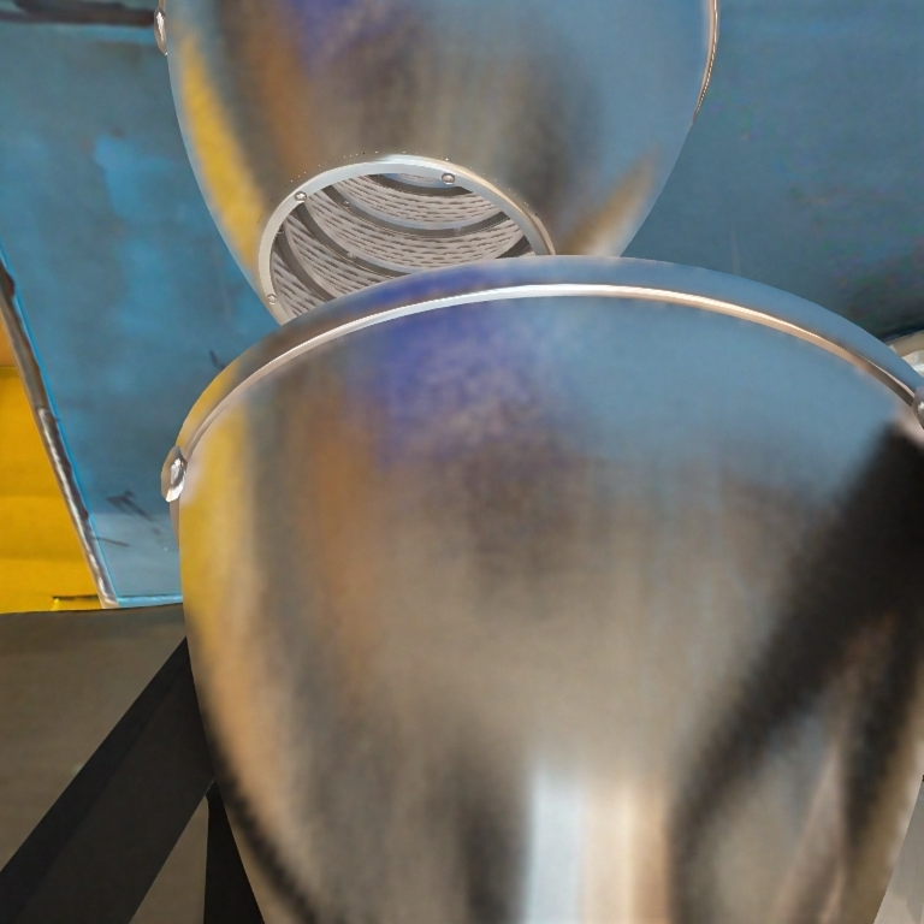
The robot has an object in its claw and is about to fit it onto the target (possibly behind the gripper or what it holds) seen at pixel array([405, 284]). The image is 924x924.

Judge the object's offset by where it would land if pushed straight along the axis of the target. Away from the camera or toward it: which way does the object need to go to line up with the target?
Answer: toward
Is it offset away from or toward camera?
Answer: Away
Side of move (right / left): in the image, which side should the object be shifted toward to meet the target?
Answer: Left
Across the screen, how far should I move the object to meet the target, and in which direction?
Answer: 16.8 mm to the left
